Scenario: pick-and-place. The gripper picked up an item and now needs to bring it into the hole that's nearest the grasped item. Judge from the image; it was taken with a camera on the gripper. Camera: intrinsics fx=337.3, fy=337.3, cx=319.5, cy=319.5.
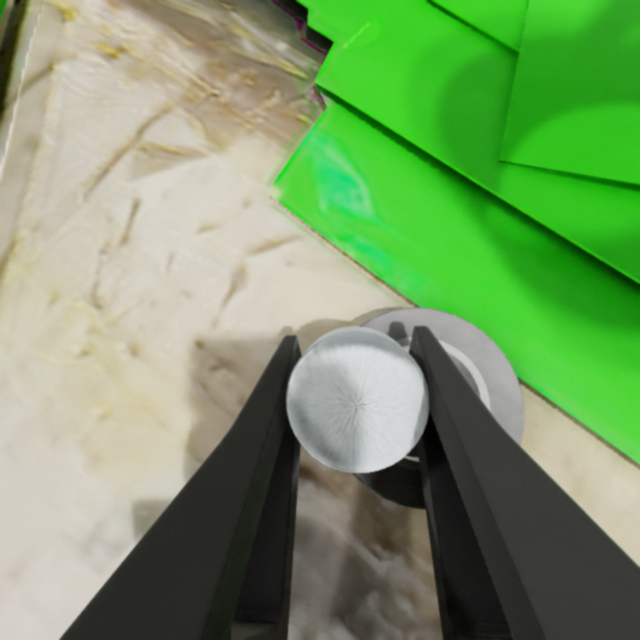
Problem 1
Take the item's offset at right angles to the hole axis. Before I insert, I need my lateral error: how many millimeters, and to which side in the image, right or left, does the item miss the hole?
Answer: 19.0 mm, left

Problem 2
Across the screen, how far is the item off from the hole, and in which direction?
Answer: 19.0 mm to the left

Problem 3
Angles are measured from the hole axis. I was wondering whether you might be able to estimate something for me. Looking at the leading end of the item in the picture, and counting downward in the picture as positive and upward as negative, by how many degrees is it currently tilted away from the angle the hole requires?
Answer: -16.6°

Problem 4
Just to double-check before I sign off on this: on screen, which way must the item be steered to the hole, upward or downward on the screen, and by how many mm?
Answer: Downward, 3.4 mm

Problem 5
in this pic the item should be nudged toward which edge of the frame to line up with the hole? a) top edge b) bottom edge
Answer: b

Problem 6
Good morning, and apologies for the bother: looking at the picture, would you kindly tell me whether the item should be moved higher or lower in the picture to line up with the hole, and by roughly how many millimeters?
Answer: Lower, by 3.4 mm
